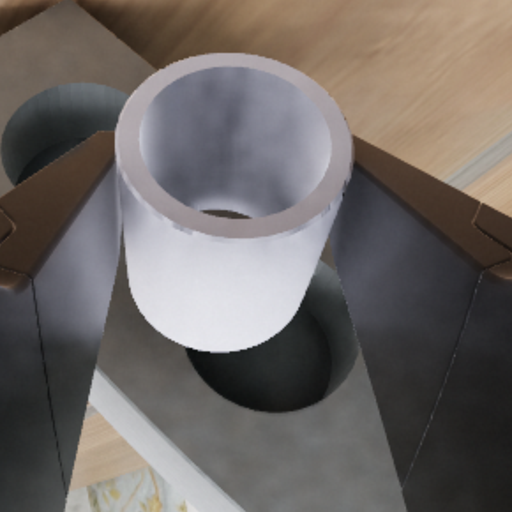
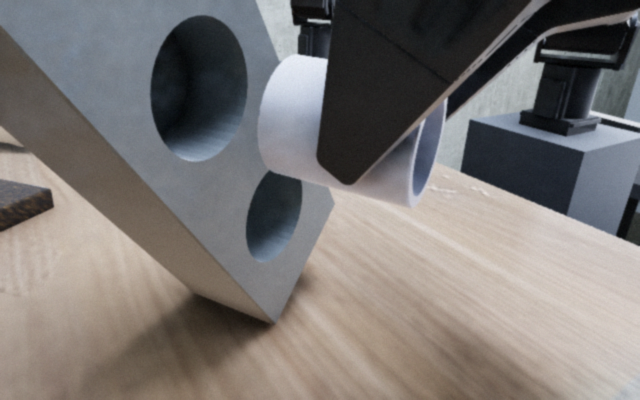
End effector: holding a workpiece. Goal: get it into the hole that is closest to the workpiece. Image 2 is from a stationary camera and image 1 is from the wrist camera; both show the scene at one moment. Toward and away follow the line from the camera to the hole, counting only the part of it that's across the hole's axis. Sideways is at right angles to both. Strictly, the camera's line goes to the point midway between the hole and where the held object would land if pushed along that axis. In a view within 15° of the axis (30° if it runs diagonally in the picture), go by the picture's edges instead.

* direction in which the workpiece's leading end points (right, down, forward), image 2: [-0.90, -0.25, 0.36]
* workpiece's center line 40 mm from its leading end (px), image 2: (426, 144)
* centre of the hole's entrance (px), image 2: (205, 91)
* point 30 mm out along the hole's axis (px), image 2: (299, 107)

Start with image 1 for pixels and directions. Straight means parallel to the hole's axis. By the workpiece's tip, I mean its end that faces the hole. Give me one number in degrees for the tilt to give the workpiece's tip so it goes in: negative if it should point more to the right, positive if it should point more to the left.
+3°

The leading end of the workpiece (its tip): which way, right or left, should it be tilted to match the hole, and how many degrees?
Left, 3°
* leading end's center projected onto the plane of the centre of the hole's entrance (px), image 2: (235, 105)
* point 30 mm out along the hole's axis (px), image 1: (305, 264)
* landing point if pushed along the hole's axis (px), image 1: (207, 306)
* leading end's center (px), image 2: (288, 115)
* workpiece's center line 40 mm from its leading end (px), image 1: (235, 139)
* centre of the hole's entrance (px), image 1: (273, 324)
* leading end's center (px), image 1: (217, 269)

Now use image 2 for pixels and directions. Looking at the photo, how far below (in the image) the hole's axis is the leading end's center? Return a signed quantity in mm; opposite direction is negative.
2.4

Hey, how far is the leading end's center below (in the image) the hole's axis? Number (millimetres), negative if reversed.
2.4

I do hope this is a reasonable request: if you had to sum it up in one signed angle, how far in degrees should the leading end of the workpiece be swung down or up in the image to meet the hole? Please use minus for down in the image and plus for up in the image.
-2°

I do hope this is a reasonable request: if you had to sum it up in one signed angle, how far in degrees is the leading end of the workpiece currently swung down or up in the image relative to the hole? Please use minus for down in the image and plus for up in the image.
+2°
